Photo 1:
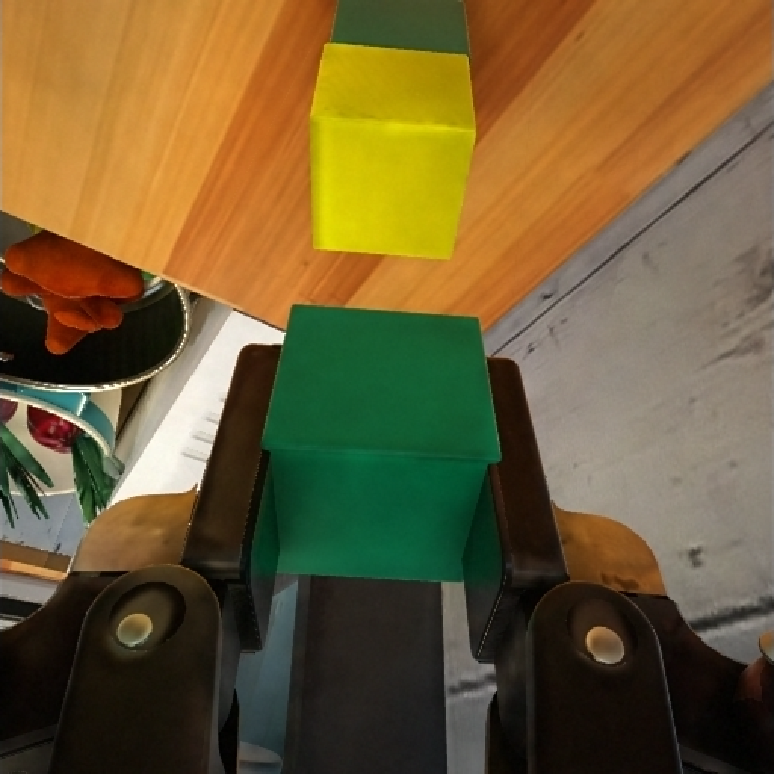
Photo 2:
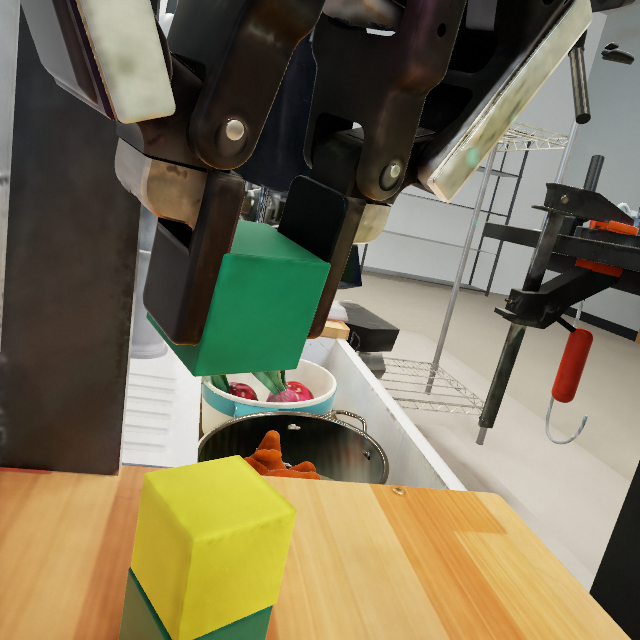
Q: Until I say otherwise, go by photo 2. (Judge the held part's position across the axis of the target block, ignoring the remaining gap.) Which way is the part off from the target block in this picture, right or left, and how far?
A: Left, 6.2 mm
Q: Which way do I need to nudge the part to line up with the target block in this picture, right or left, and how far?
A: Right, 6.2 mm
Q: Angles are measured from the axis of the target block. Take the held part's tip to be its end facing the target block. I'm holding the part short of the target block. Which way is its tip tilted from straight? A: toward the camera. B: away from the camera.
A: B
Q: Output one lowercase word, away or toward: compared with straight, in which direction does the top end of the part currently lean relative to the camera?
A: toward
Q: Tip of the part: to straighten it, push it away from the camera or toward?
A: Toward
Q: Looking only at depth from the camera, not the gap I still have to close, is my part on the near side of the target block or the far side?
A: It's on the far side.
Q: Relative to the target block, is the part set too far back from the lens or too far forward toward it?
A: Too far back from the lens, 8.5 mm.
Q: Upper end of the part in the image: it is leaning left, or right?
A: right
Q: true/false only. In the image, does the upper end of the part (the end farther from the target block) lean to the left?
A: false
